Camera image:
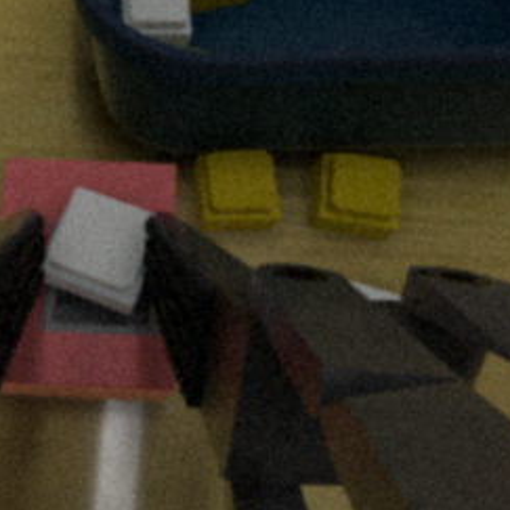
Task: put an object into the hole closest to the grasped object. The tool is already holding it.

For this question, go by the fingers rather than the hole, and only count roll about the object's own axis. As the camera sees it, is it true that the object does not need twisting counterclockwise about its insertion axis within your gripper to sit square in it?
No

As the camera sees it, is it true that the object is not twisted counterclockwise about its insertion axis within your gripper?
Yes

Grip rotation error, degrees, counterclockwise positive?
-22°

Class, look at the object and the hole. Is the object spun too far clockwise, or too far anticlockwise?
clockwise

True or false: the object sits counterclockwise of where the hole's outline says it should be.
False.

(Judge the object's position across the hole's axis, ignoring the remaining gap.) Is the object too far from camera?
Yes

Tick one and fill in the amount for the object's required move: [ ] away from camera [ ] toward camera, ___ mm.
Toward camera, 6 mm
